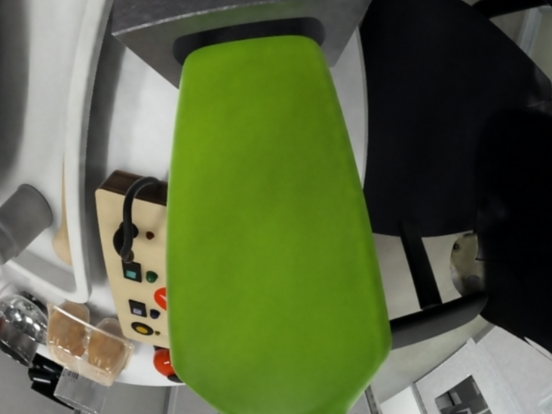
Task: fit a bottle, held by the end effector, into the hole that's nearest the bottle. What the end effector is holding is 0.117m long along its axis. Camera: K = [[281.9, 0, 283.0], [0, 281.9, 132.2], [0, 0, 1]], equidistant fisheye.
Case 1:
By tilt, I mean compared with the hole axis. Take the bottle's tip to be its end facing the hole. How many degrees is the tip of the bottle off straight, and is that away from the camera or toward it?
26.5°, away from the camera
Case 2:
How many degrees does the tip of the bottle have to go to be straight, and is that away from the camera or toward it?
26.5°, toward the camera
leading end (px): [254, 75]
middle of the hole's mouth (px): [249, 48]
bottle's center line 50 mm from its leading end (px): [268, 239]
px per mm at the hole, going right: 3.1
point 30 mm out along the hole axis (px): [262, 141]
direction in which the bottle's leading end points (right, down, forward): [-0.11, -0.83, 0.55]
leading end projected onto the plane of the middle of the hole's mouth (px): [251, 48]
